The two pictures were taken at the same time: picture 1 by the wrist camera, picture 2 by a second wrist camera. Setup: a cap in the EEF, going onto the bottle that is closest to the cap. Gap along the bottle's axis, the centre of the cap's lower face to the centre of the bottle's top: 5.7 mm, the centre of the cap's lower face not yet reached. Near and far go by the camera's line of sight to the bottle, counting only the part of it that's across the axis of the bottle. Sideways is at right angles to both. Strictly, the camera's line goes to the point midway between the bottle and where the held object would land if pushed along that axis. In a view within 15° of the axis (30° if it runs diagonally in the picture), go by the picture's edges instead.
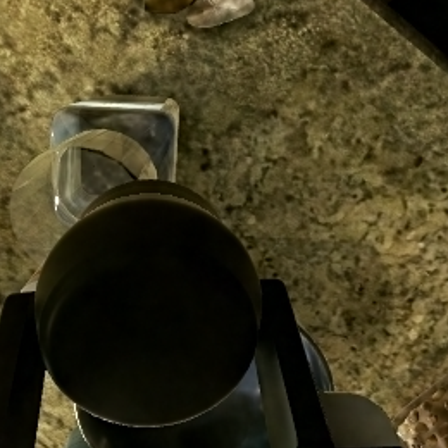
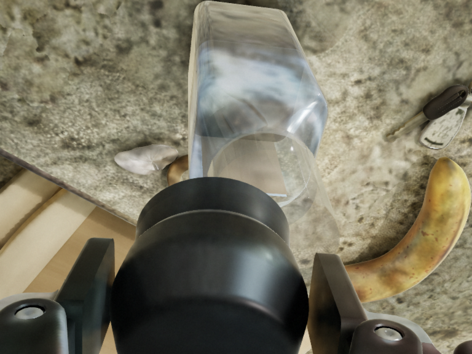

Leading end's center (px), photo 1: (150, 255)
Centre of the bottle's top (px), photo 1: (78, 217)
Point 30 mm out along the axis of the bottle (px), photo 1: (47, 261)
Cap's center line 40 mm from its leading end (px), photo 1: (149, 340)
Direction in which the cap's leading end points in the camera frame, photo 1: [-0.05, -0.32, 0.95]
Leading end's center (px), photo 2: (213, 237)
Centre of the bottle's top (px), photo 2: (276, 248)
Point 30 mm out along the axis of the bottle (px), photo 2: (291, 322)
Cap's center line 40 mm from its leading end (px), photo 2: (207, 350)
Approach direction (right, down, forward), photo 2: [-0.08, -0.60, 0.80]
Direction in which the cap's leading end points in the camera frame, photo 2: [0.00, -0.59, 0.81]
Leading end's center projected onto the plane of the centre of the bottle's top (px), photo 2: (212, 225)
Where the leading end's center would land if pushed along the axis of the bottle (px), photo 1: (151, 247)
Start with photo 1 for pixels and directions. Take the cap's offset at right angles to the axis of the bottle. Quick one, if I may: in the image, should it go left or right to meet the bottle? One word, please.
left
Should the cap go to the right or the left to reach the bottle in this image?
The left
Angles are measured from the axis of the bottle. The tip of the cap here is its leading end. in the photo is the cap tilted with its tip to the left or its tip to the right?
left
